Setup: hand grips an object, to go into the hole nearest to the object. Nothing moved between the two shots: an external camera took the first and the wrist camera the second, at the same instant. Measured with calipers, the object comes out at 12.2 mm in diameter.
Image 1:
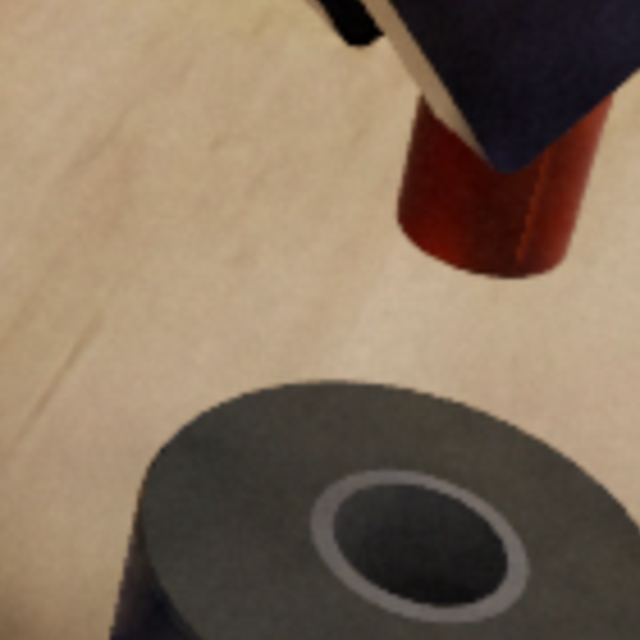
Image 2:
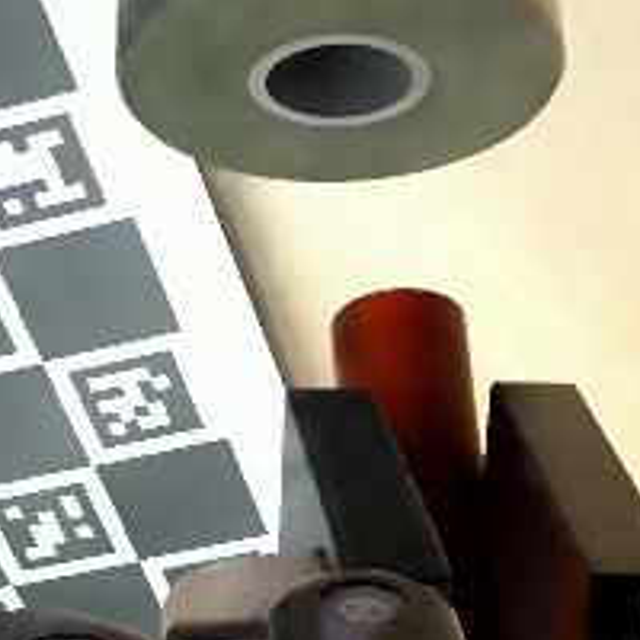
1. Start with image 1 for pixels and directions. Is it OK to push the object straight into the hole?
Not yet. Tilt the object's tail end 4.3° right, pivoting on its leading end. Shift the object 3.4 mm right and 2.9 mm towards the camera. Then push it straight in.
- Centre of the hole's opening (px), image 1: (421, 542)
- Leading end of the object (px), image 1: (480, 236)
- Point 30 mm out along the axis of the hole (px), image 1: (547, 201)
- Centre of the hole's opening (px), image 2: (339, 82)
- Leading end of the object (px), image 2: (397, 316)
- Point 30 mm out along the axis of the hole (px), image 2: (349, 373)
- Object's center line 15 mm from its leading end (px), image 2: (411, 470)
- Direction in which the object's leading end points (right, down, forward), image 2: [-0.03, -0.86, 0.50]
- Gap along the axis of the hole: 24.7 mm
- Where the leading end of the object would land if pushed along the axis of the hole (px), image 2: (386, 79)
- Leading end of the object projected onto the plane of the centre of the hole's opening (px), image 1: (388, 506)
